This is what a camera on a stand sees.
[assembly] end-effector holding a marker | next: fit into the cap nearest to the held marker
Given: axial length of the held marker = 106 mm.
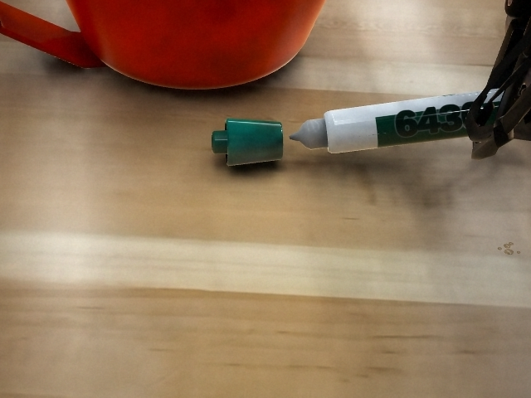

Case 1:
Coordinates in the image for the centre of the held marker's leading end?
(289, 137)

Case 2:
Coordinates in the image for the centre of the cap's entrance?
(281, 140)

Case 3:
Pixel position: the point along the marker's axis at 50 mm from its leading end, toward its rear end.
(412, 121)

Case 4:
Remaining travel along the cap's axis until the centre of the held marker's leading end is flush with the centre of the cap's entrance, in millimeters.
3 mm

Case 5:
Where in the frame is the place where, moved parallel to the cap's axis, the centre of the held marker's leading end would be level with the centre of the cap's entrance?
(281, 137)

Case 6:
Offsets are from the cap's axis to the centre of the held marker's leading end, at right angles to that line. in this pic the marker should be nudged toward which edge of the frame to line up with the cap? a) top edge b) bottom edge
b

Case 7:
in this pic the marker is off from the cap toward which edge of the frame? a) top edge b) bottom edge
a

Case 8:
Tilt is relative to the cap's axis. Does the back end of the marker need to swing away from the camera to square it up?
Yes

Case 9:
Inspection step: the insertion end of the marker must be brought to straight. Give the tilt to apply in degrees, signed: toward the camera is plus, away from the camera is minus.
6°

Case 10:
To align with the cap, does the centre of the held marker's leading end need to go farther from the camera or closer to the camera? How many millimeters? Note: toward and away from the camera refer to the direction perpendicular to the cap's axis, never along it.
Hard to tell from this view: probably between 7 mm closer and 9 mm farther. A closer look or another angle would help.
